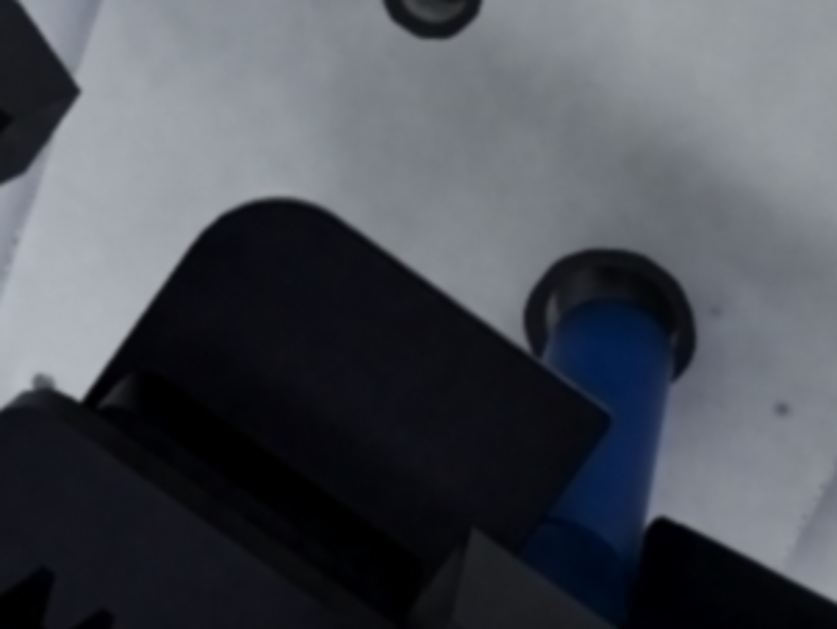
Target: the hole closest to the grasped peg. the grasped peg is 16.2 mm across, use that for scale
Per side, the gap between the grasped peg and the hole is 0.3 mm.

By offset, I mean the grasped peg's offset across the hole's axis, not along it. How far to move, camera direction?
2.9 mm toward the camera.
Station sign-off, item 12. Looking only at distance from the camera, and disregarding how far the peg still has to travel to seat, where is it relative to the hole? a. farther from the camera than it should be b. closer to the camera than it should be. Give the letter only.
a
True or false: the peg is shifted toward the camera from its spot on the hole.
False
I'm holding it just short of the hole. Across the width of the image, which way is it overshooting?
To the right.
